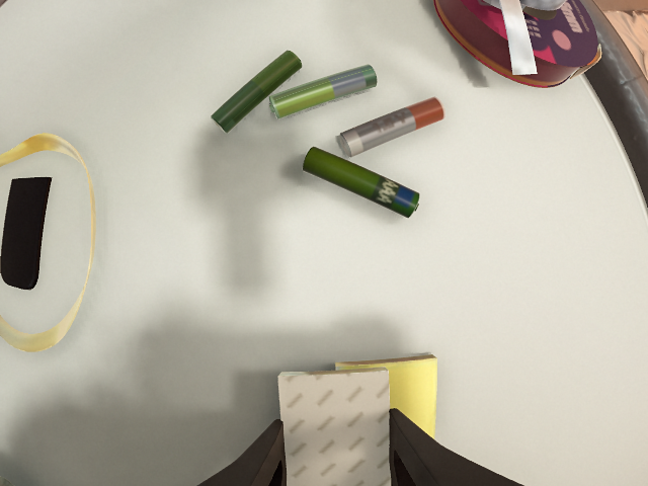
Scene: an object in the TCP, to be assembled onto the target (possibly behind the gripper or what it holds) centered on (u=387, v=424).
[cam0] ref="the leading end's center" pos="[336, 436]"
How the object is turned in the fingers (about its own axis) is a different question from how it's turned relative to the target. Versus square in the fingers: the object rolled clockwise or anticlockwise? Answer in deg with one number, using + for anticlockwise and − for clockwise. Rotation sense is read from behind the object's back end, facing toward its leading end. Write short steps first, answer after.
Across its leading end, its midline runs from [285, 437] to [387, 432]
Square in the fingers, that would run from [285, 436] to [387, 432]
So it's rolled about 1° anticlockwise
So: 1
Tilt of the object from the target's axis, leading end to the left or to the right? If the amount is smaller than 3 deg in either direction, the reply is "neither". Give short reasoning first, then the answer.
Leading end at [336, 436]
10 mm back along its center line: [337, 447]
If it were straight, that would be at [337, 450]
The difference has a component of 0.7 px to the right
At about 3.08 px/mm, that's 0.7 / 3.08 = 0.2 mm
Its back end leans asin(0.2 / 10) = 1° that way, so its leading end points to the left
So: neither
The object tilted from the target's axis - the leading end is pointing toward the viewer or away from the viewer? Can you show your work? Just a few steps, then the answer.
If it were straight, the object would be seen about 29° from end-on
It's seen about 22° from end-on
Its back end leans 29 - 22 = 7° toward the viewer, so its leading end points away from the viewer
So: away
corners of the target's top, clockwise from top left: [335, 368], [437, 359], [432, 468], [339, 478]
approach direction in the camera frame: [0.02, 0.10, 1.00]
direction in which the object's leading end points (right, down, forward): [0.02, 0.21, 0.98]
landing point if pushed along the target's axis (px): [336, 426]
